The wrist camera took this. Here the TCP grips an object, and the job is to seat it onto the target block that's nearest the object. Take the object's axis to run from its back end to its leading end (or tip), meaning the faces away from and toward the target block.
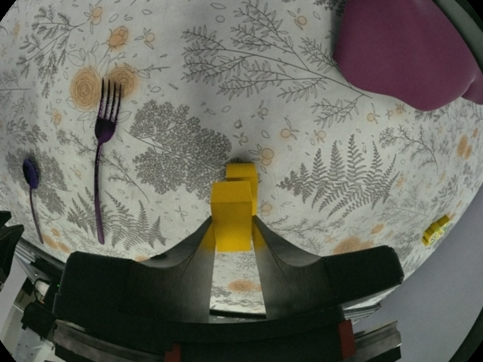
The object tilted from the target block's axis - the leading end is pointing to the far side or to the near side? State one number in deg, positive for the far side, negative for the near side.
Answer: -1
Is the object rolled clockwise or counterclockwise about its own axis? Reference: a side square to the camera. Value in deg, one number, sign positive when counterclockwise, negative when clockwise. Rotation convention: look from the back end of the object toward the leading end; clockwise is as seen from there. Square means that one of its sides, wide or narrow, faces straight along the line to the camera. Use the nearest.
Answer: +1
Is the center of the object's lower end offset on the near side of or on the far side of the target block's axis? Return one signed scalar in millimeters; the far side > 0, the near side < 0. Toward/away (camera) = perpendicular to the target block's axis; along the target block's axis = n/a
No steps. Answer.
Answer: -4.1
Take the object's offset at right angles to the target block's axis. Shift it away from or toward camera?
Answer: Away
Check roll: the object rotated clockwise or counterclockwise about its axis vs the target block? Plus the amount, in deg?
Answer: 0°
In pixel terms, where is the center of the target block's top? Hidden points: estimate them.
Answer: [242, 202]
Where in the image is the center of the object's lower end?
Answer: [232, 207]
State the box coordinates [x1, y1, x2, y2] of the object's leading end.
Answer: [212, 180, 249, 230]
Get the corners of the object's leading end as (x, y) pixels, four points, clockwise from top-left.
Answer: [212, 181], [249, 180], [248, 229], [218, 230]
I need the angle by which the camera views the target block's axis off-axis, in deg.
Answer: 37°
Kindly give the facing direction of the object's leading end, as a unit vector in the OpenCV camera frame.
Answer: [-0.05, -0.53, 0.84]
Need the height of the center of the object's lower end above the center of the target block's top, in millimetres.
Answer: 11.2 mm
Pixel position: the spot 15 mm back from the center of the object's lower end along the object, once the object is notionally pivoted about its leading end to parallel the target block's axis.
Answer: [232, 220]
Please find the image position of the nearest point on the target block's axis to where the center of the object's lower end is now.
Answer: [243, 211]
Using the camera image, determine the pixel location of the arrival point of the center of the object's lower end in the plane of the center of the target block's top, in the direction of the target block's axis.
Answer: [232, 199]
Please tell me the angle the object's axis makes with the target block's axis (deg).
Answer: 1°
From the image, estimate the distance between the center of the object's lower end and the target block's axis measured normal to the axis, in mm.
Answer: 9.5 mm
